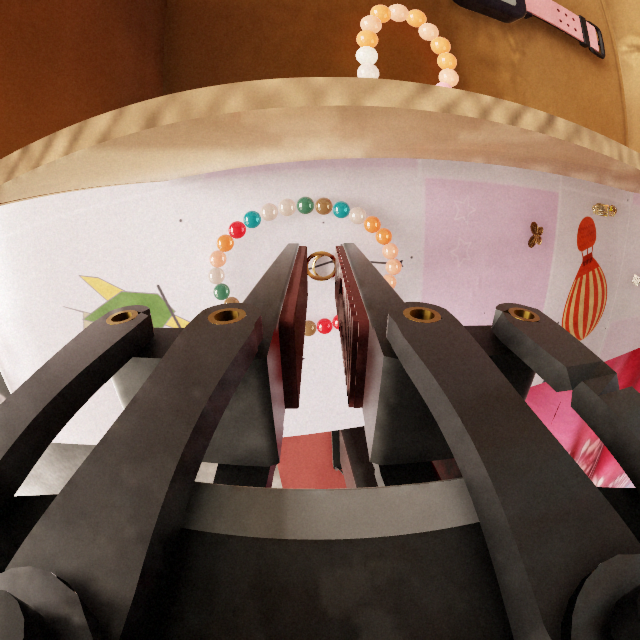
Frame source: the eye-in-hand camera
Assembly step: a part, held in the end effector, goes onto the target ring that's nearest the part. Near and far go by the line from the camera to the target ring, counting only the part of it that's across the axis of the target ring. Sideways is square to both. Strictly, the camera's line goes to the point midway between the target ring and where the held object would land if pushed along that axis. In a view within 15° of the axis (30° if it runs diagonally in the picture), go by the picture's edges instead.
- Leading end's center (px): [322, 264]
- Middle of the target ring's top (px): [325, 266]
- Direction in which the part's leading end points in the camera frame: [-0.01, -0.63, 0.78]
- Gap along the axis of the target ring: 21 mm
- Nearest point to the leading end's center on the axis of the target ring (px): [333, 279]
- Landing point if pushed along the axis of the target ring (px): [315, 253]

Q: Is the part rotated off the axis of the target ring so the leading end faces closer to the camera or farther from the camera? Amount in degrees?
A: Hard to tell from this view: probably between 28° closer and 1° farther. A closer look or another angle would help.

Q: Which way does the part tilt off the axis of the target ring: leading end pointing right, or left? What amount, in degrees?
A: Can't tell exactly from this view: somewhere between 4° right and 34° right. I'd look again from closer, or from another side.

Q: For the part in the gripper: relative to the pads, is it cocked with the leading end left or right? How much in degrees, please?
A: Hard to tell from this view: somewhere between 18° left and 20° right. I'd look again from closer, or from another side.

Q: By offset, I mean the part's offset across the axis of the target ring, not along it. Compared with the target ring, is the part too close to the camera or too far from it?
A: Too close

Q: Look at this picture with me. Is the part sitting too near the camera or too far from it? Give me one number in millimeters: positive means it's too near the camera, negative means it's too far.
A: +8 mm
